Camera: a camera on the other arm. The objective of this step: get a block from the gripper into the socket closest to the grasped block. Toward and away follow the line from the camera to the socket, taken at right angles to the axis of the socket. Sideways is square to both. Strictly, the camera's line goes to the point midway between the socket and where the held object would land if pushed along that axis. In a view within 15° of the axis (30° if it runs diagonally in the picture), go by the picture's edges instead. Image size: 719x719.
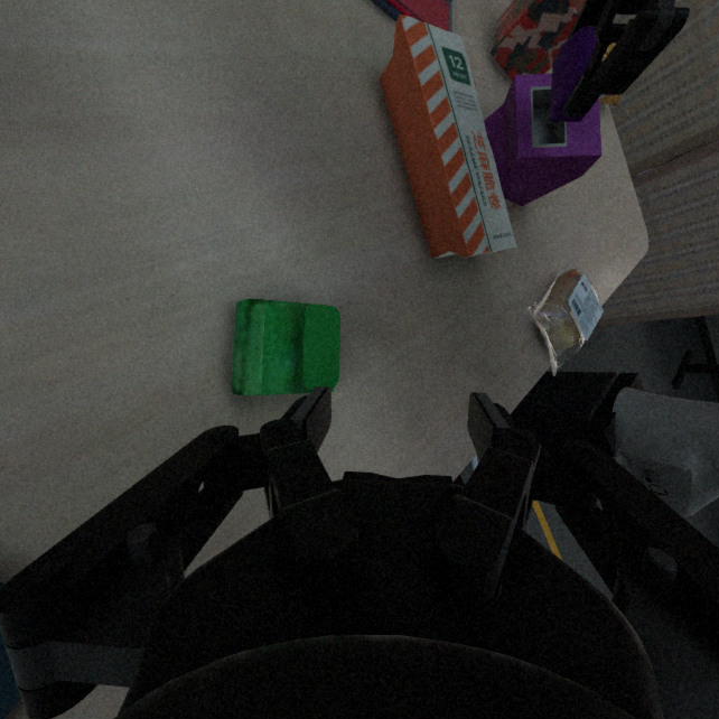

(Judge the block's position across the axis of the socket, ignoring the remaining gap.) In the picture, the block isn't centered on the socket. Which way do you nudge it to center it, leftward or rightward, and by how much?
Leftward, 4 mm
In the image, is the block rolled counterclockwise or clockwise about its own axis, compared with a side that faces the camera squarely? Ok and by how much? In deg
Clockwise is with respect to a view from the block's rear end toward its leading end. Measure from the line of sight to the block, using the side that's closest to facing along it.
23.7° counterclockwise
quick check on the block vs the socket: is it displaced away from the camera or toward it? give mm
toward the camera, 3 mm
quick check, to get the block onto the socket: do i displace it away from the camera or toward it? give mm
away from the camera, 3 mm
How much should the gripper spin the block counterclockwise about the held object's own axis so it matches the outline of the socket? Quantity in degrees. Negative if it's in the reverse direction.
5.3
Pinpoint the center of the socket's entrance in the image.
(548, 116)
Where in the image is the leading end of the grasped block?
(566, 93)
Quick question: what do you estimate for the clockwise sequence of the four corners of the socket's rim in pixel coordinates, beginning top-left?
(532, 89), (563, 88), (565, 143), (534, 144)
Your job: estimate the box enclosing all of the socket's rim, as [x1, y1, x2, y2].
[532, 88, 565, 144]
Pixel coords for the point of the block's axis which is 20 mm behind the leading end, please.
(577, 74)
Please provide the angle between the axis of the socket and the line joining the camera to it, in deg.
44.4
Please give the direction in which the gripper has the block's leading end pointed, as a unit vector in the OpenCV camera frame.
[0.08, 0.09, 0.99]
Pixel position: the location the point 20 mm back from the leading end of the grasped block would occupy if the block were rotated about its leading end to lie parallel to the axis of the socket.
(577, 74)
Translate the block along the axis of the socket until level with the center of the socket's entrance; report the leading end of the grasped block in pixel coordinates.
(550, 120)
